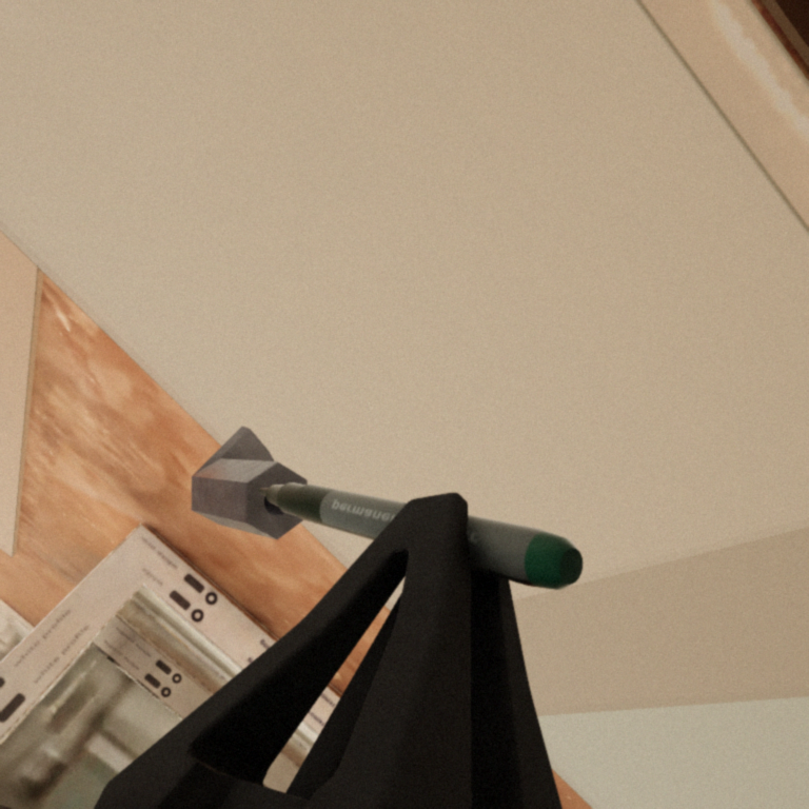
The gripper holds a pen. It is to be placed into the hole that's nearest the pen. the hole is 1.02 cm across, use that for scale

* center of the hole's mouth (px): (278, 500)
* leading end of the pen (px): (259, 490)
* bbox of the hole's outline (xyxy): [264, 485, 291, 516]
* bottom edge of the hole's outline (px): (275, 516)
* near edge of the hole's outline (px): (264, 498)
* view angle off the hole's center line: 27°
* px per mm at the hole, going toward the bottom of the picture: 3.0
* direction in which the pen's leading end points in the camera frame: [-0.59, 0.01, 0.81]
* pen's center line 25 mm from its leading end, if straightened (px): (296, 495)
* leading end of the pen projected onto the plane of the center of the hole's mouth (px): (253, 489)
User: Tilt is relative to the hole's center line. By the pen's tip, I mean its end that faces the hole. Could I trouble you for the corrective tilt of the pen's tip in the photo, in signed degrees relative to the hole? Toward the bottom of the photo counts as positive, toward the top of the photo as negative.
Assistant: +2°
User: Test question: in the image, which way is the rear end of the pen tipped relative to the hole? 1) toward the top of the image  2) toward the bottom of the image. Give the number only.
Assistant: 2
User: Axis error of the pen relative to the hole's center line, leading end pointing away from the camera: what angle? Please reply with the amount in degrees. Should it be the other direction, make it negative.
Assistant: 1
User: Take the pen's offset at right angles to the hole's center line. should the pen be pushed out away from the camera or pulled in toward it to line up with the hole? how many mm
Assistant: pushed out away from the camera, 9.7 mm
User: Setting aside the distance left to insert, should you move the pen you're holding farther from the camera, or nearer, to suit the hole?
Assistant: Farther
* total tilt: 3°
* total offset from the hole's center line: 10.0 mm
